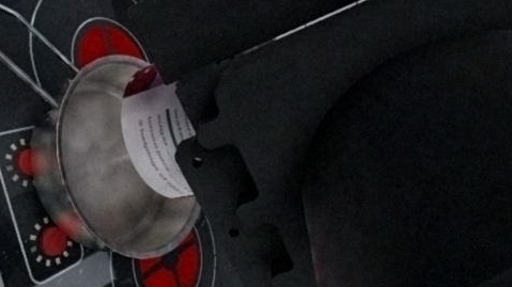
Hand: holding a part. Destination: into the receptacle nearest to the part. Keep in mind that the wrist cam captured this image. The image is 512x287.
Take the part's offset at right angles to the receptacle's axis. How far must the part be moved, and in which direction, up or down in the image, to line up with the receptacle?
7.1 mm down
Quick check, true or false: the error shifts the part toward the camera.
False
